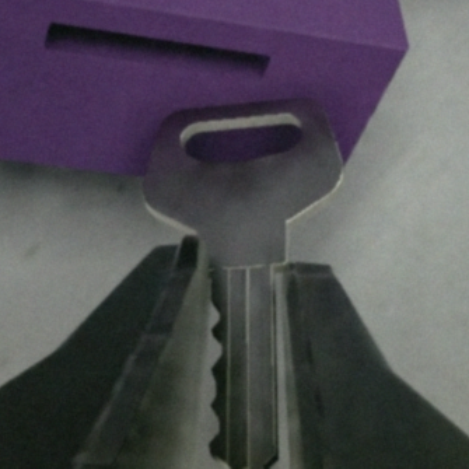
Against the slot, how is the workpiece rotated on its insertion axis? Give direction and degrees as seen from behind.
Anticlockwise 25°
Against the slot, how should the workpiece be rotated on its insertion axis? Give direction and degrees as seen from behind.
Clockwise 25°
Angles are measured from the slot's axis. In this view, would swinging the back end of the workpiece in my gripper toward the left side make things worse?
Yes
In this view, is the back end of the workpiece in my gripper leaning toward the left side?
Yes
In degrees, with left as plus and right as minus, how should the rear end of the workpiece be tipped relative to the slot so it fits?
-4°
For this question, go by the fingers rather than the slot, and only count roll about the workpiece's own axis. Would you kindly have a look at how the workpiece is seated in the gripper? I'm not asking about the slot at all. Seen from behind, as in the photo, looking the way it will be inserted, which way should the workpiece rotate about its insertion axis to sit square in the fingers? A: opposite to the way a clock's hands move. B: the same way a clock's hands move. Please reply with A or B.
B
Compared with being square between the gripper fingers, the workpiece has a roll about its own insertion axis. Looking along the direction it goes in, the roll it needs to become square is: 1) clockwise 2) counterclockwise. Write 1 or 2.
1
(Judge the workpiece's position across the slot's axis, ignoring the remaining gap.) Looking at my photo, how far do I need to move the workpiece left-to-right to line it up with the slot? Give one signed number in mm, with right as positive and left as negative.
-10.1 mm
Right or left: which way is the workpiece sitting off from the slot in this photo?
right
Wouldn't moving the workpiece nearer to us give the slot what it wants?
Yes
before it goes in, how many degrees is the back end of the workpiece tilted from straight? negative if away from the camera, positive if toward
-2°
